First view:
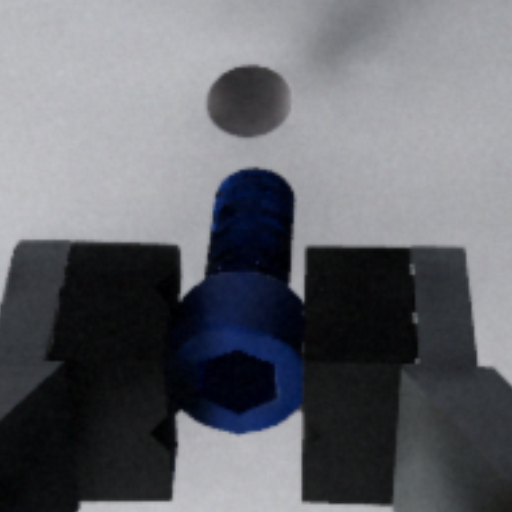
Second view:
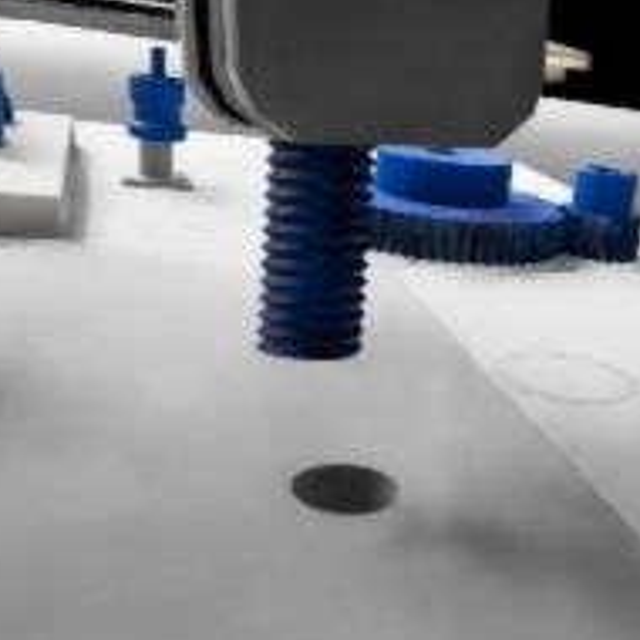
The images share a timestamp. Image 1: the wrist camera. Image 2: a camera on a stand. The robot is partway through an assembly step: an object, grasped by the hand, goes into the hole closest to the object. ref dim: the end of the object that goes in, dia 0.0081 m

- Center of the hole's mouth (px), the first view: [250, 102]
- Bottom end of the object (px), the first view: [255, 197]
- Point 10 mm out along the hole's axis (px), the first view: [256, 155]
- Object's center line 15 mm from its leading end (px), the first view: [246, 288]
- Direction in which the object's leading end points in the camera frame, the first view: [0.01, -0.55, 0.83]
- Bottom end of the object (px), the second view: [309, 350]
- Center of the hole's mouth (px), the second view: [347, 487]
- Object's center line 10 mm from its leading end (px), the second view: [317, 221]
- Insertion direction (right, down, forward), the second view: [-0.14, 0.93, 0.35]
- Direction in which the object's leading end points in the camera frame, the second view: [-0.12, 0.97, 0.23]
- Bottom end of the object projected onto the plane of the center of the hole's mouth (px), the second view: [300, 487]
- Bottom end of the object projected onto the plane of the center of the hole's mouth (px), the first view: [247, 132]

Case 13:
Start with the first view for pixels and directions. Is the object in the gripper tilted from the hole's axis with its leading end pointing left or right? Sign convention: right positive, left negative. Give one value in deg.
7.0

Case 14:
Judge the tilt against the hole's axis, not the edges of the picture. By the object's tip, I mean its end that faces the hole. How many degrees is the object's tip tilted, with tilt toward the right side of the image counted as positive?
7.0°

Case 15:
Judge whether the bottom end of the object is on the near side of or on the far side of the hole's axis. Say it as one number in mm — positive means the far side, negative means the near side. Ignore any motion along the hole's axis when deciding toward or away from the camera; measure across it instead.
3.8

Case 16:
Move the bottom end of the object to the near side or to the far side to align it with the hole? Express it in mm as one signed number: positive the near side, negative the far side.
3.8
